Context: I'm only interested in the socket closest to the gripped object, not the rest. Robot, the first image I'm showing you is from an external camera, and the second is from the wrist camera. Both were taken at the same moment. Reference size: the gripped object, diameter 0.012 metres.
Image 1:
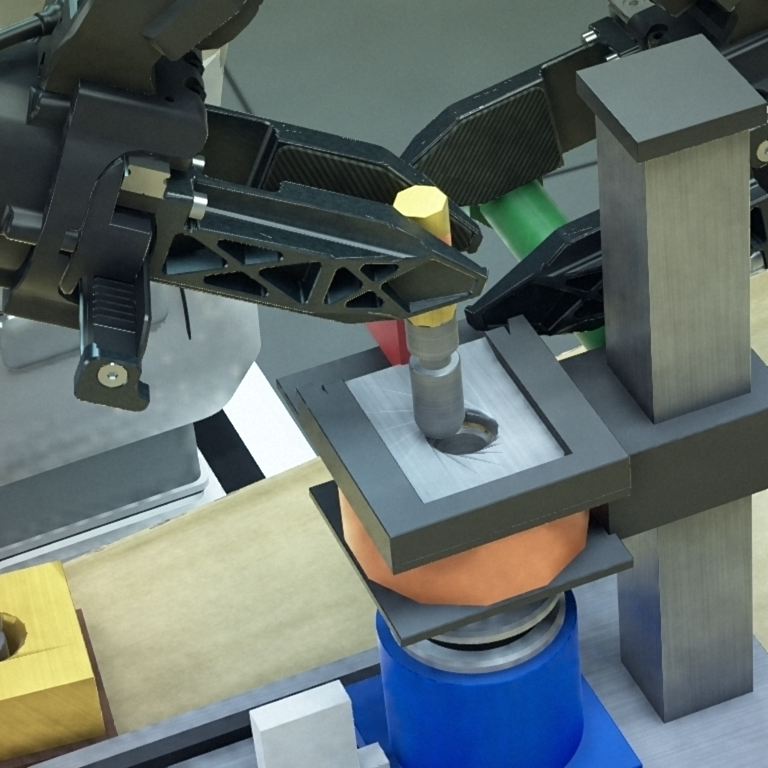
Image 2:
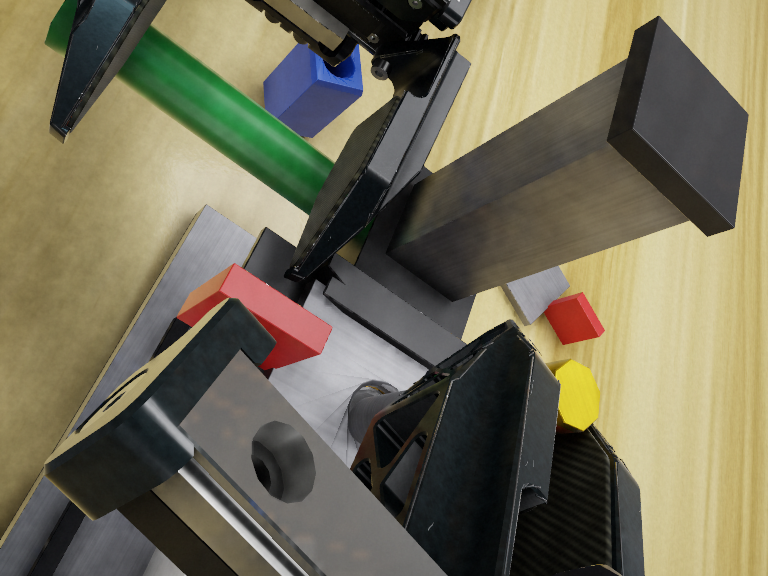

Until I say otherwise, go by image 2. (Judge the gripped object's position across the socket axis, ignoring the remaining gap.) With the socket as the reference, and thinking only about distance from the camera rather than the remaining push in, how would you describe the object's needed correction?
Further from the camera
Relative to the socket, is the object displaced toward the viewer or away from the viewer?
Toward the viewer
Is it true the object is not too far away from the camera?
Yes
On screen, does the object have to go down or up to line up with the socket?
Up
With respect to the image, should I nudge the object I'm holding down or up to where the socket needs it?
up
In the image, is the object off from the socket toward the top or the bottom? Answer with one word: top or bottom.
bottom
